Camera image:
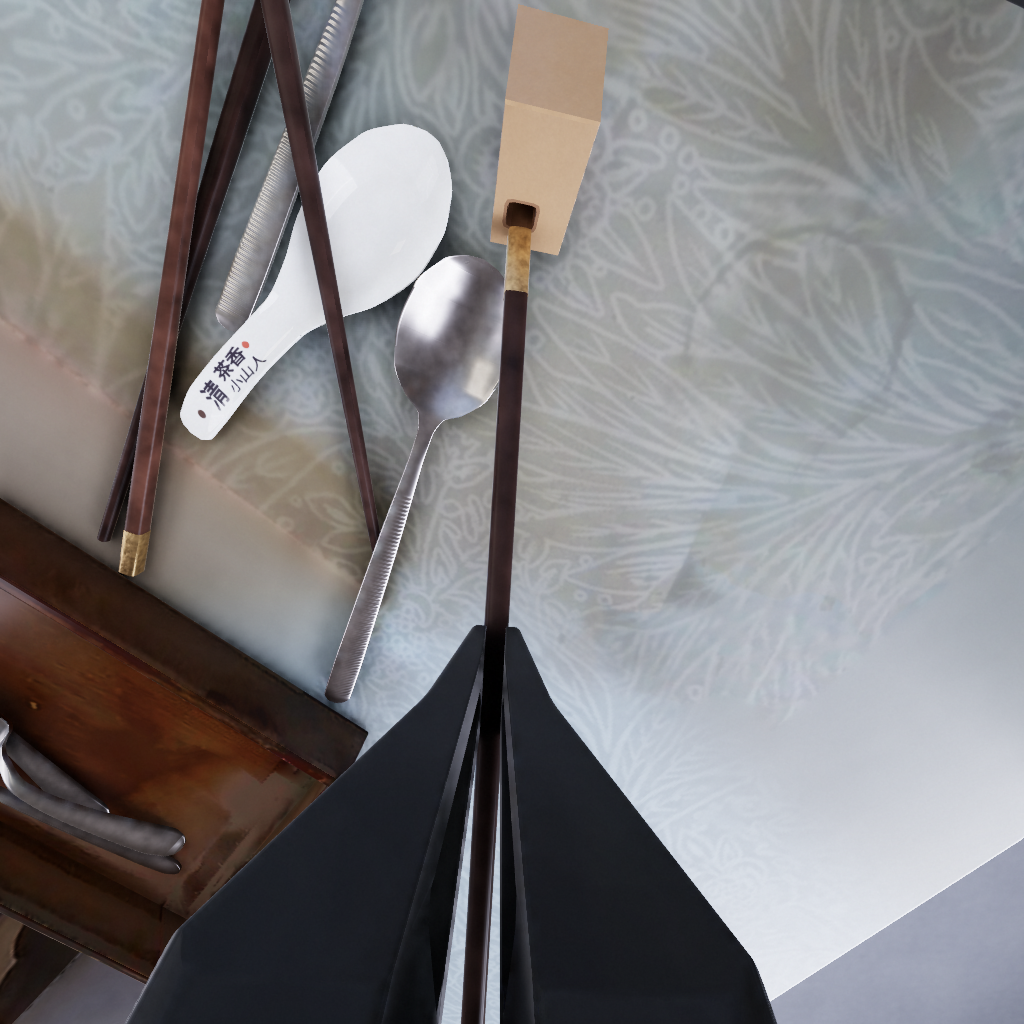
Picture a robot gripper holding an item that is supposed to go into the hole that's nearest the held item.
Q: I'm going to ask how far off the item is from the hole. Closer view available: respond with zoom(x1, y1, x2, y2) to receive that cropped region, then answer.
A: zoom(460, 160, 610, 310)
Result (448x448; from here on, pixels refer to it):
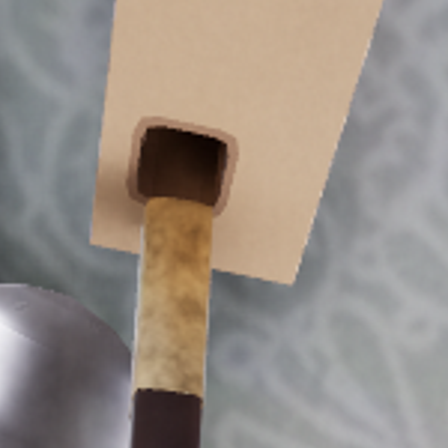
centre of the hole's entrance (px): [181, 169]
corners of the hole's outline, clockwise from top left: [144, 121], [232, 140], [216, 213], [133, 195]
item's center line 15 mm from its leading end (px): [169, 351]
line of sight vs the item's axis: 47 degrees
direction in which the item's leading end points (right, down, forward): [0.05, -0.98, 0.18]
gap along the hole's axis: 1.8 mm
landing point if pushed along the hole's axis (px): [179, 204]
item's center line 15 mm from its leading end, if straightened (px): [161, 350]
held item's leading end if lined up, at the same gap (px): [179, 185]
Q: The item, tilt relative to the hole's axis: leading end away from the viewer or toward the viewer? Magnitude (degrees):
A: 0 degrees
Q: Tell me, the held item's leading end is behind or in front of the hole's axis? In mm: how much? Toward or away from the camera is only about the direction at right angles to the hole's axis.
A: 4.2 mm behind
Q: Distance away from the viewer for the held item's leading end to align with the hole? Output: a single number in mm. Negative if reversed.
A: -4.2
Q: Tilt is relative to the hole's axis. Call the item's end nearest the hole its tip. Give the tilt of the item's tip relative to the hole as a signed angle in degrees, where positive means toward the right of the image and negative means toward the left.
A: -3°
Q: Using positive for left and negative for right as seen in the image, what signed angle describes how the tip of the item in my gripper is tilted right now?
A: 3°
